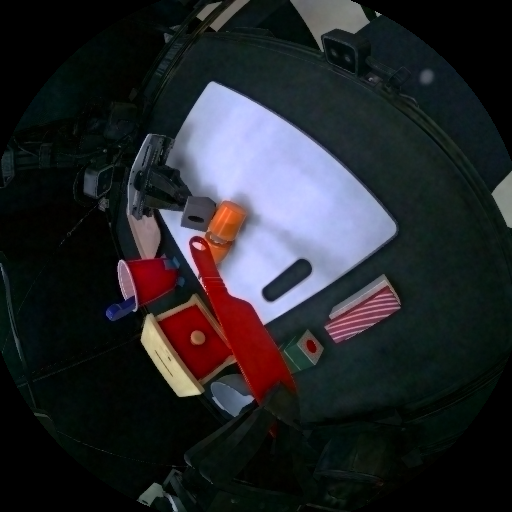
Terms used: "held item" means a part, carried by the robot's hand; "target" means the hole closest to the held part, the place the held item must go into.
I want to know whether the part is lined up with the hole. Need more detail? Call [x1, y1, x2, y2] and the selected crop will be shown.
[140, 170, 260, 290]
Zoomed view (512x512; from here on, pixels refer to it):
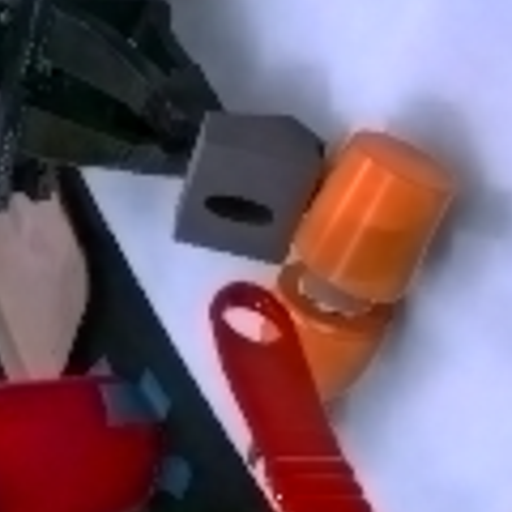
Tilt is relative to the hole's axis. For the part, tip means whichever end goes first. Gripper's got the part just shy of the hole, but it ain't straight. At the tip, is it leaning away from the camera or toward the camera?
Toward
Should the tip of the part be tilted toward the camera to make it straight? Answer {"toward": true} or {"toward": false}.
{"toward": false}
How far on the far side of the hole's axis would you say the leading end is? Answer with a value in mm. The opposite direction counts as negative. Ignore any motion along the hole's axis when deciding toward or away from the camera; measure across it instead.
-3
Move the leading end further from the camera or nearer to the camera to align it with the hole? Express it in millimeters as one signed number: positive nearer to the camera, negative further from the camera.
-3
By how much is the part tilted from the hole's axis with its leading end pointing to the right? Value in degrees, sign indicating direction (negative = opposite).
-14.1
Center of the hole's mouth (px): (240, 210)
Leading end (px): (237, 289)
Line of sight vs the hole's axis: 29.9°
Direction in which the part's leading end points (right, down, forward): [-0.48, -0.67, 0.57]
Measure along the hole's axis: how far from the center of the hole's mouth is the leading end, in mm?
Hard to tell from this far: roughly 42 to 69 mm. A closer look would settle it.
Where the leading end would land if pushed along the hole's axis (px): (236, 200)
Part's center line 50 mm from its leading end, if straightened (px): (243, 423)
